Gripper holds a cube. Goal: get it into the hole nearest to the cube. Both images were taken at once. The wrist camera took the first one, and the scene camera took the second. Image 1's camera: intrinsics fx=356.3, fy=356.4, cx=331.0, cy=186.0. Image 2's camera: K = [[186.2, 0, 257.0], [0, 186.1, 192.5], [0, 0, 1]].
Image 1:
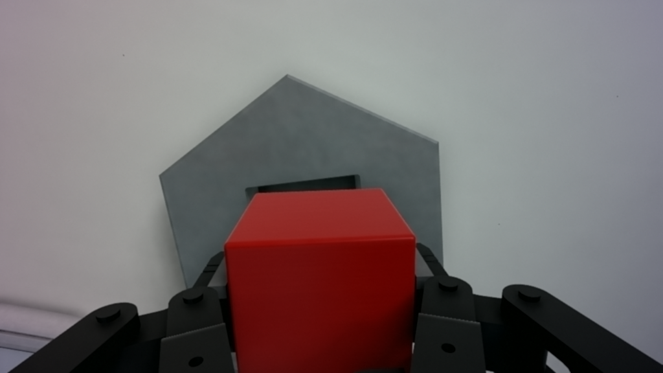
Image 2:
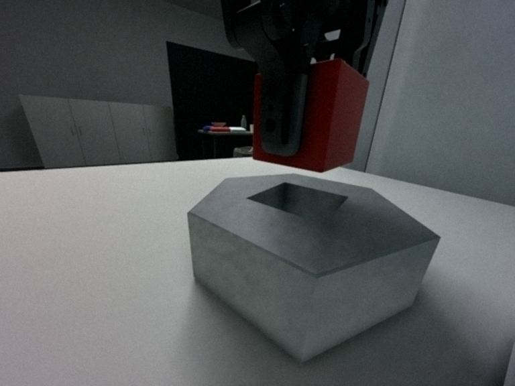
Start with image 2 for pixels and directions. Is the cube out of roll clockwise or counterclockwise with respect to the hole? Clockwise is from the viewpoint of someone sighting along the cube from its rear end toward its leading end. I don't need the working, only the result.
Clockwise
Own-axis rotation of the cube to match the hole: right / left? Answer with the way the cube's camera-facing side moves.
Right
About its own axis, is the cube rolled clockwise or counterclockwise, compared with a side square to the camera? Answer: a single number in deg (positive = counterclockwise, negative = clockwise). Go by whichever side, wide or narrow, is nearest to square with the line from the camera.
-28
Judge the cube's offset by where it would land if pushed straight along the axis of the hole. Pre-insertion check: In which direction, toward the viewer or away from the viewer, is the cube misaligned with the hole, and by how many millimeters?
Away from the viewer, 6.3 mm
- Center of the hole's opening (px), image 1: (309, 234)
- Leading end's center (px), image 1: (321, 248)
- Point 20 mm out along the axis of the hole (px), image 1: (308, 252)
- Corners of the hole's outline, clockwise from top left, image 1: (244, 187), (359, 173), (369, 277), (263, 290)
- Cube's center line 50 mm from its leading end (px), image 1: (323, 325)
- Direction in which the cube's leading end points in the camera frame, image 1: [-0.04, -0.25, 0.97]
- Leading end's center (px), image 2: (303, 161)
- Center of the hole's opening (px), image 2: (299, 197)
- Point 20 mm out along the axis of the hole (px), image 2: (302, 169)
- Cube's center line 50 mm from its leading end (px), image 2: (313, 77)
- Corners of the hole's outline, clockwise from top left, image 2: (245, 198), (284, 182), (348, 196), (323, 224)
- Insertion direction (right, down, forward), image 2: [-0.04, 0.94, 0.34]
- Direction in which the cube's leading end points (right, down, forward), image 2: [-0.04, 0.94, 0.34]
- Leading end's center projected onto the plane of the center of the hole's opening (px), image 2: (299, 194)
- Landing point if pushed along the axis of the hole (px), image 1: (320, 227)
